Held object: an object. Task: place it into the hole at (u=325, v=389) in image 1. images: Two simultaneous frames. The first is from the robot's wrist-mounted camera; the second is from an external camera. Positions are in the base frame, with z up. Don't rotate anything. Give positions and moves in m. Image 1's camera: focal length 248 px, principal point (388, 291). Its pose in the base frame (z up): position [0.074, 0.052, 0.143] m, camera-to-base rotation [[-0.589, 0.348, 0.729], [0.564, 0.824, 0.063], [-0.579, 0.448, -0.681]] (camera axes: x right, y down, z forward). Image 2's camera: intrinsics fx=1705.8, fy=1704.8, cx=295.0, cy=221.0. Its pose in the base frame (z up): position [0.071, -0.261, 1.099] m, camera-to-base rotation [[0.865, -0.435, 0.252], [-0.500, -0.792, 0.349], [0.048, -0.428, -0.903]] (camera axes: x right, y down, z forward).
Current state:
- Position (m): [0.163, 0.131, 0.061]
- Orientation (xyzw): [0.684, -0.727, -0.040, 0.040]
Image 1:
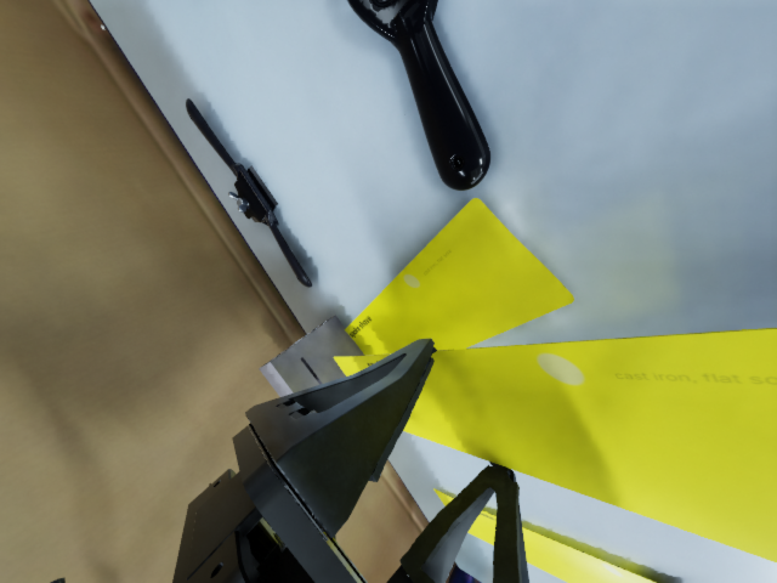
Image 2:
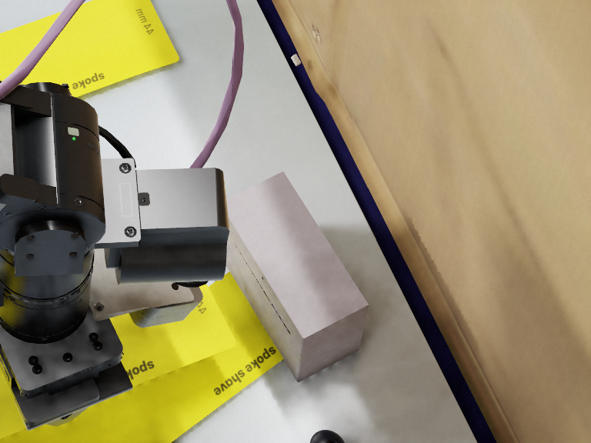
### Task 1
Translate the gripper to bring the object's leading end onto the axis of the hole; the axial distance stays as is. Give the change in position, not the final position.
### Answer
[0.000, -0.013, 0.011]
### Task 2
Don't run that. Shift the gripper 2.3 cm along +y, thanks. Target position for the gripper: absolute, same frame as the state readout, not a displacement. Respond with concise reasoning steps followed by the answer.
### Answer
Now at [0.163, 0.131, 0.061]
Move by [0.000, 0.023, 0.000]
x: 0.163 + 0.000 = 0.163
y: 0.131 + 0.023 = 0.154
z: 0.061 + 0.000 = 0.061
Answer: [0.163, 0.154, 0.061]
